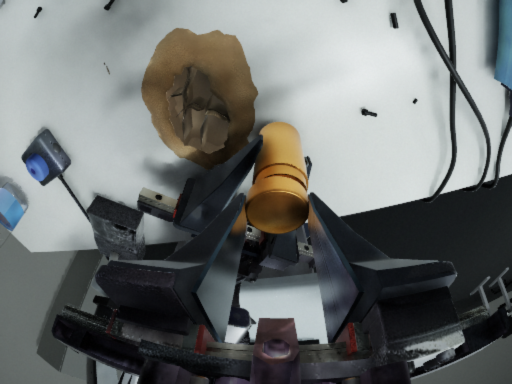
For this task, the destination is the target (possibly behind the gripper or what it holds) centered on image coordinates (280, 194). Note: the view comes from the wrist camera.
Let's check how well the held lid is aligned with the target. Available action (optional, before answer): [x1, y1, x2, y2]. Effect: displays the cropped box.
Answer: [210, 150, 320, 260]
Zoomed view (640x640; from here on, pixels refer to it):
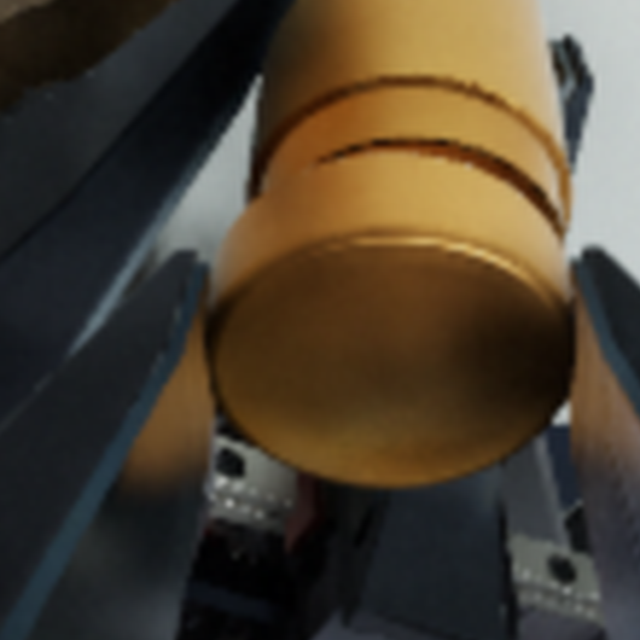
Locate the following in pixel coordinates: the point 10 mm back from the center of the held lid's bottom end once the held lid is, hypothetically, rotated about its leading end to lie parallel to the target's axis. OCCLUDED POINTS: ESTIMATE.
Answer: [390, 374]
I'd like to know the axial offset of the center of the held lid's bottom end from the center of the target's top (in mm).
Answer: 6.3
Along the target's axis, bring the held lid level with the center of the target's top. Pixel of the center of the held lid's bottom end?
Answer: [390, 249]
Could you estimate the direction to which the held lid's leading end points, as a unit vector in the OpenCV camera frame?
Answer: [0.06, -0.65, 0.75]
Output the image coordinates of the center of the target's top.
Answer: [410, 260]
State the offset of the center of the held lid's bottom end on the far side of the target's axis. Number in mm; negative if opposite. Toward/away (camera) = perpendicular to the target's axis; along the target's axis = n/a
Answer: -1.5
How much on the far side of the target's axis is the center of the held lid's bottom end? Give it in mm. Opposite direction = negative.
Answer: -1.5
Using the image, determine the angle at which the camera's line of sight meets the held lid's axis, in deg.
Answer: 43
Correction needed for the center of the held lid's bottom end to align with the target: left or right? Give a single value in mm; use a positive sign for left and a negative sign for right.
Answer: -2.0
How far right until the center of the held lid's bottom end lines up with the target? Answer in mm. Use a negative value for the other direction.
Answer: 2.0
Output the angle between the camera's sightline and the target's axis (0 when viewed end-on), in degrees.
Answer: 43
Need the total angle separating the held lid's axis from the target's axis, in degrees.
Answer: 2
